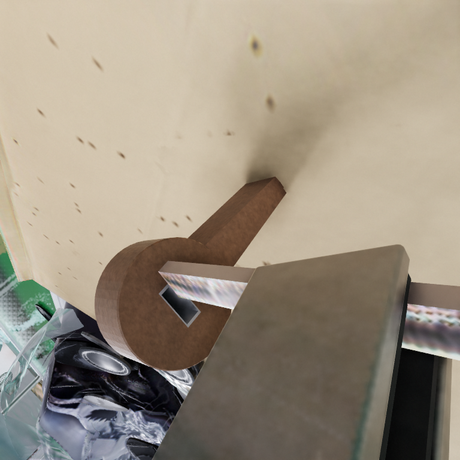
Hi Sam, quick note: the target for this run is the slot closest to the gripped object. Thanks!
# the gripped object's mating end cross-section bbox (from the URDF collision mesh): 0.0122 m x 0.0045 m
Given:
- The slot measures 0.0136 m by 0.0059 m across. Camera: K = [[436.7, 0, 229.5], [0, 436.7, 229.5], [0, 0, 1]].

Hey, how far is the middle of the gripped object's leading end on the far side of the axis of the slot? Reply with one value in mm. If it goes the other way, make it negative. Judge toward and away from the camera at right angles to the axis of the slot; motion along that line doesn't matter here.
-5.4

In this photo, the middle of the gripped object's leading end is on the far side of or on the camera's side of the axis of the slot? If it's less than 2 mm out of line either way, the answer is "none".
Camera's side

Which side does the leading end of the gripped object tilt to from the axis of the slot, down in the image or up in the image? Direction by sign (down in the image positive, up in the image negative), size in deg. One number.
-3.7

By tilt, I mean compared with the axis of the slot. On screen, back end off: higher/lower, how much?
Lower, 3.7°

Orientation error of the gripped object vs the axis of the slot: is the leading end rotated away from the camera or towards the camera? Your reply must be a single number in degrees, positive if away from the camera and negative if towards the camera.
-2.8
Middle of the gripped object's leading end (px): [171, 279]
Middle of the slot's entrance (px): [180, 303]
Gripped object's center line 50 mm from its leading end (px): [290, 299]
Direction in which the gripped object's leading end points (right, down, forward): [-0.63, 0.00, 0.78]
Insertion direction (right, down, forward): [-0.60, 0.07, 0.80]
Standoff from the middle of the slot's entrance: 2.5 mm
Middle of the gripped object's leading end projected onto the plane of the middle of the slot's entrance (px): [168, 278]
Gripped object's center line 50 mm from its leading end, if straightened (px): [284, 283]
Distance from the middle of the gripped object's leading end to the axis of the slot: 9.1 mm
